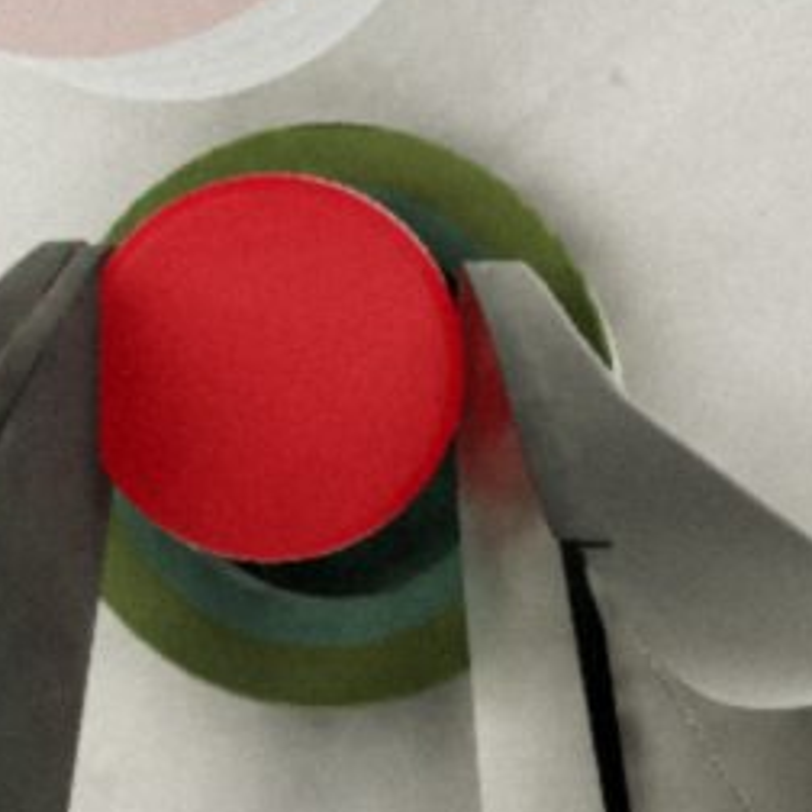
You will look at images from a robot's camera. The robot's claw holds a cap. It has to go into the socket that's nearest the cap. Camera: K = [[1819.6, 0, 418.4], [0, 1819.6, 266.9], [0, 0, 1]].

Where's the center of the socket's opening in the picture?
(320, 411)
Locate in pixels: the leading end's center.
(276, 358)
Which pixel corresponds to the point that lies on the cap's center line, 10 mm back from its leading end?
(270, 368)
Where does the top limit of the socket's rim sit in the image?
(321, 224)
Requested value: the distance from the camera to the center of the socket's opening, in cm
16.7 cm
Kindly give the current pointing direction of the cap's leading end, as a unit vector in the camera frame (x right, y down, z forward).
[-0.03, -0.04, 1.00]
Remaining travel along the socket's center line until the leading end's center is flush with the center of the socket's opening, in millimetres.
Unclear when looking along the axis: probably 7 to 25 mm. A side view would help.
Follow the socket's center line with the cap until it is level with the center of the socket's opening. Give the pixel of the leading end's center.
(307, 366)
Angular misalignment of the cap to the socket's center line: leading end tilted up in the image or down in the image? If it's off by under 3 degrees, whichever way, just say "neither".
Up
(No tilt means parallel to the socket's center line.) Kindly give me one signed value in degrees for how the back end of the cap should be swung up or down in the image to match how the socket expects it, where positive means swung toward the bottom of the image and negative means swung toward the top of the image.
-8°
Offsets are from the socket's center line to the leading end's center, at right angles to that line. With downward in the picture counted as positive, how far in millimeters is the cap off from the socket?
-4.2 mm
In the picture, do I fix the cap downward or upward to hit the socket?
Fix it downward in the picture.
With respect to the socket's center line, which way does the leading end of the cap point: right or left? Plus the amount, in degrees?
Left, 10 degrees
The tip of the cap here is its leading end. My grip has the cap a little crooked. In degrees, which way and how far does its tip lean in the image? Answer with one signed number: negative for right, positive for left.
10°
